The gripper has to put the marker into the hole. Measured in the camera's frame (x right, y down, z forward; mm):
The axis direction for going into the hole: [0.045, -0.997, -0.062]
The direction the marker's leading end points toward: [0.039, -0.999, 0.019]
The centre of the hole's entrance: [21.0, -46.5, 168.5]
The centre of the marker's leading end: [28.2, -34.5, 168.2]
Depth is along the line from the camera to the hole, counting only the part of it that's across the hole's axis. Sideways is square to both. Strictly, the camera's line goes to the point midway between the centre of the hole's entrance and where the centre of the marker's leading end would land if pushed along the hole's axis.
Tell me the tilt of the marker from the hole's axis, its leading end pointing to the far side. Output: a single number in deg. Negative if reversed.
5
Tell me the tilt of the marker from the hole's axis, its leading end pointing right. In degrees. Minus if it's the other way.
-1
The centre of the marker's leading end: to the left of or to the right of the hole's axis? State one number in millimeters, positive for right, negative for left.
7.8
